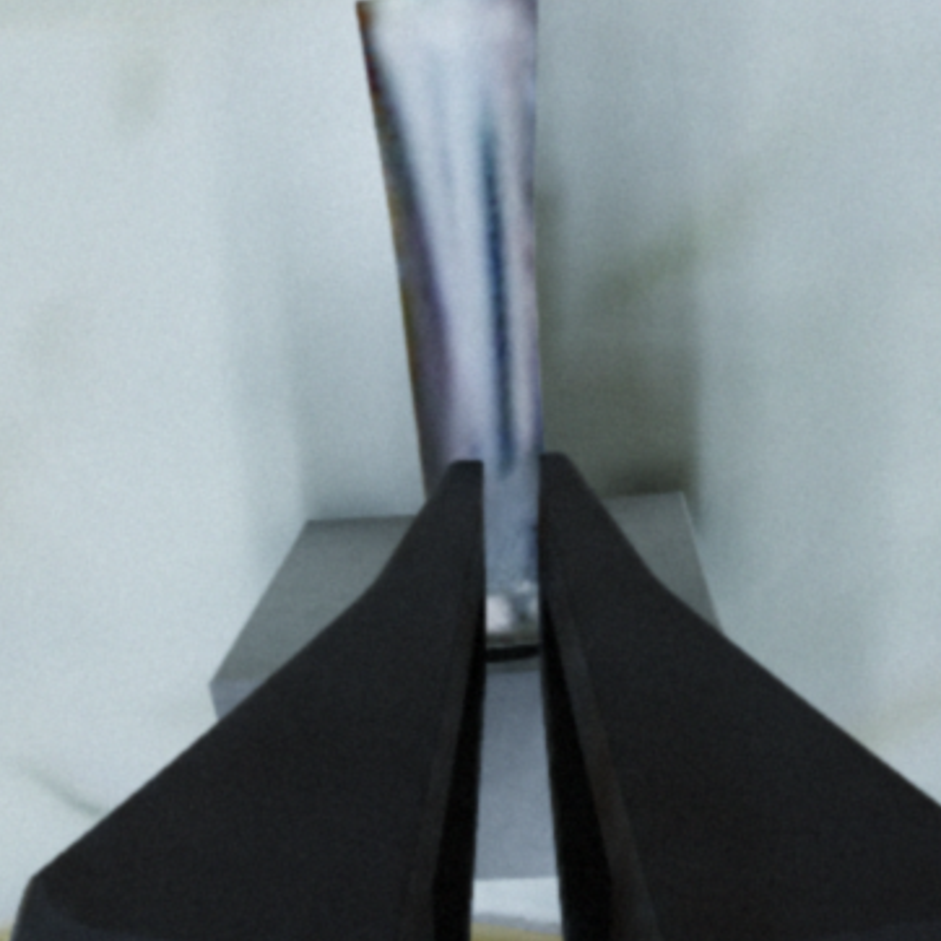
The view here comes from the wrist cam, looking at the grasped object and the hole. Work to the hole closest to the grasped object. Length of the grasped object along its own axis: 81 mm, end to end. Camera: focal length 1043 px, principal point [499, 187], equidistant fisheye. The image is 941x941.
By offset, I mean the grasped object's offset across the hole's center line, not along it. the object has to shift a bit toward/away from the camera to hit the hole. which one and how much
away, 4.7 mm
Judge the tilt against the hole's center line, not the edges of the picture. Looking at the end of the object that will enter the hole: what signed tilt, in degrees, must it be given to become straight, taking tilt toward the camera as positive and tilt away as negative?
15°
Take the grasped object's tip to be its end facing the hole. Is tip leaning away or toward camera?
away
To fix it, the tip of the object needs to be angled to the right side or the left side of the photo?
It needs to be angled to the right side.
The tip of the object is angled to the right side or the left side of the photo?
It is angled to the left side.
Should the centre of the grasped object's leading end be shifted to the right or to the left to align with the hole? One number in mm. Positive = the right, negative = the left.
+0.4
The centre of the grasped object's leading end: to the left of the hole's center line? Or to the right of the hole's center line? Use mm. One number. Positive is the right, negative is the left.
-0.4
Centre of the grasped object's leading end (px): [501, 649]
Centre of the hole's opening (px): [504, 650]
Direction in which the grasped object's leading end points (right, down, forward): [0.06, 0.94, 0.33]
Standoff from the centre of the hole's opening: 3.0 mm
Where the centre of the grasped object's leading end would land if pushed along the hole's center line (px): [504, 669]
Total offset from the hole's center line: 4.7 mm
